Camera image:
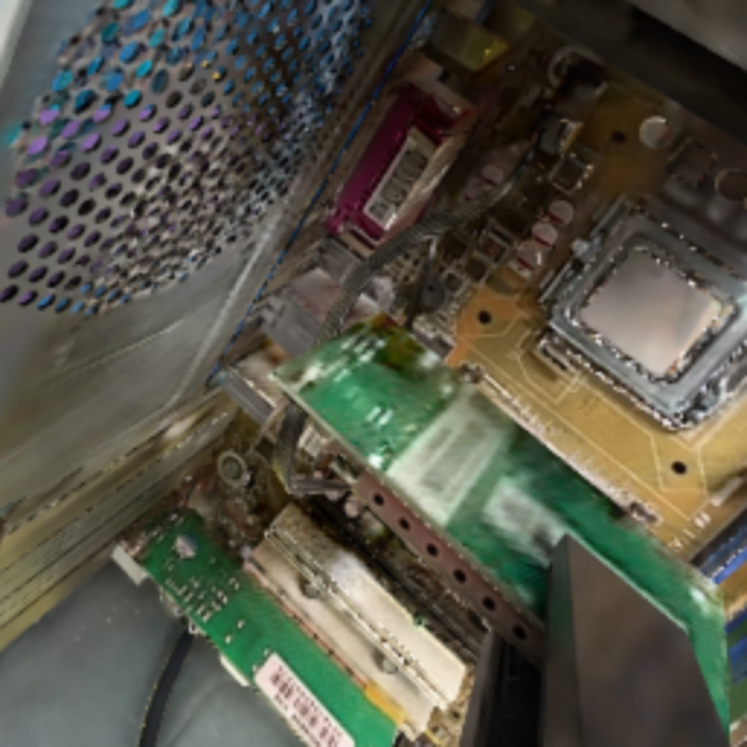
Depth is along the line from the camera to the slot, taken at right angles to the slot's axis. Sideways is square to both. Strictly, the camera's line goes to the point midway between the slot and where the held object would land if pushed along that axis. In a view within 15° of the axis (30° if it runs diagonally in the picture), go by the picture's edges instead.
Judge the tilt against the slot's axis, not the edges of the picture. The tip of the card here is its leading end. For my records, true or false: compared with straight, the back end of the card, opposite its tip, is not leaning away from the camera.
True

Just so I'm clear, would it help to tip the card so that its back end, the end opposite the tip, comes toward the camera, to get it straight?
No

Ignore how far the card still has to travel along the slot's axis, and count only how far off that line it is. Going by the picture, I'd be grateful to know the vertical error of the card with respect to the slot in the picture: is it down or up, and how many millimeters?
Up, 2.7 mm

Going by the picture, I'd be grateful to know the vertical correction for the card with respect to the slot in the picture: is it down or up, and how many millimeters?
Down, 2.7 mm
